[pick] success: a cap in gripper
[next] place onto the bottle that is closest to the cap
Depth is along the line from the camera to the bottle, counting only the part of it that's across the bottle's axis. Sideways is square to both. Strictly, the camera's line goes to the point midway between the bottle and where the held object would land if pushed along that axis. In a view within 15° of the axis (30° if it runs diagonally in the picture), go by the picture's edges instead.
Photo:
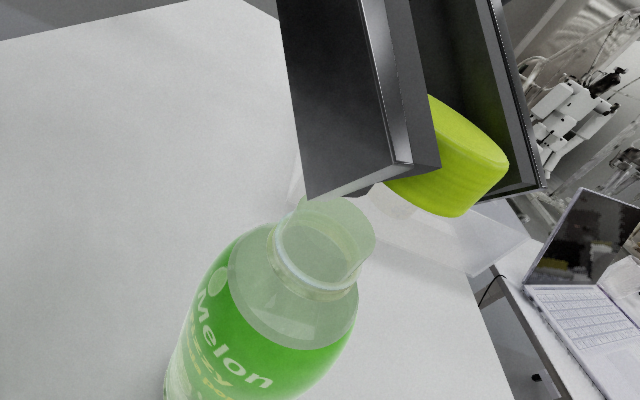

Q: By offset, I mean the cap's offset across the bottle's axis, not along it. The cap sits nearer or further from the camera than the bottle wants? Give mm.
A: Nearer, 1.5 mm.
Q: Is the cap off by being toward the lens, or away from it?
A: Toward the lens, 1.5 mm.
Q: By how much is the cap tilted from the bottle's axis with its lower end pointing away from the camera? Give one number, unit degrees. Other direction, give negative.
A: -1
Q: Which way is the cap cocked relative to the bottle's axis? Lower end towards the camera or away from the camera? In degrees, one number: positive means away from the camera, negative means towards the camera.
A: -1
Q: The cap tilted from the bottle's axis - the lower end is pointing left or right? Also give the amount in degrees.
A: 0°
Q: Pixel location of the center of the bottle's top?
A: (337, 222)
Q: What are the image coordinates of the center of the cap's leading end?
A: (409, 167)
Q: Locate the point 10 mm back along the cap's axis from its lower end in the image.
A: (439, 130)
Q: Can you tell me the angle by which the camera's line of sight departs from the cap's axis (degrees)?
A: 70
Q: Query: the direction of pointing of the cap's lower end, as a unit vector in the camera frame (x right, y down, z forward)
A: [-0.44, 0.69, 0.58]
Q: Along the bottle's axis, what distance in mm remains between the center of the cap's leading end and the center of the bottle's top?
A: 26.7 mm
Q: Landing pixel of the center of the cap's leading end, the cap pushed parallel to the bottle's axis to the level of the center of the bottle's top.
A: (351, 237)
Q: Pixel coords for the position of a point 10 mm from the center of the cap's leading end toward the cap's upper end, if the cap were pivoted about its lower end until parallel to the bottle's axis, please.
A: (439, 130)
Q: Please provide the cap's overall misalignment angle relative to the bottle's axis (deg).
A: 1
